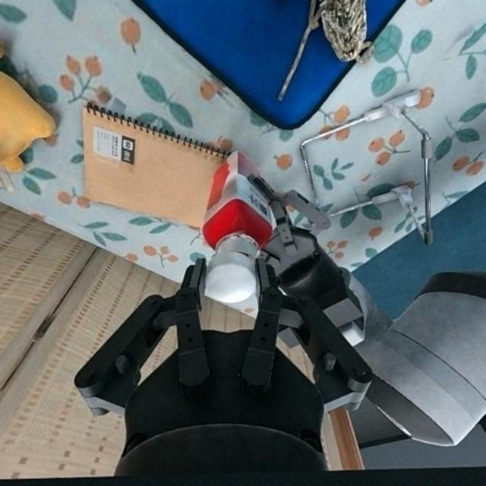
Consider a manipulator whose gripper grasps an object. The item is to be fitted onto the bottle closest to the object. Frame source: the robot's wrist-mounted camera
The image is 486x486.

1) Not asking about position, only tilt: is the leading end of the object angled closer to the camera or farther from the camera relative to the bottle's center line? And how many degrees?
9 degrees farther
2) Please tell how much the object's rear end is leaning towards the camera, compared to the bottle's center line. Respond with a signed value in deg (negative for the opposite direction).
9
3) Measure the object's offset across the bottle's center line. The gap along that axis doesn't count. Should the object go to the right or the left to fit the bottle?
It should go to the right.
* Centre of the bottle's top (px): (237, 264)
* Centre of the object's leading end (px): (231, 271)
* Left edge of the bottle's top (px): (217, 264)
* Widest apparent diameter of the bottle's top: 38 px
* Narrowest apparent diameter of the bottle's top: 27 px
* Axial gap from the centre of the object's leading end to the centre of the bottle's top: 8 mm
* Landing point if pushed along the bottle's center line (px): (231, 265)
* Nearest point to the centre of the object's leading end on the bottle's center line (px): (237, 271)
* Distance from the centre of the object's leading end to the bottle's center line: 5 mm
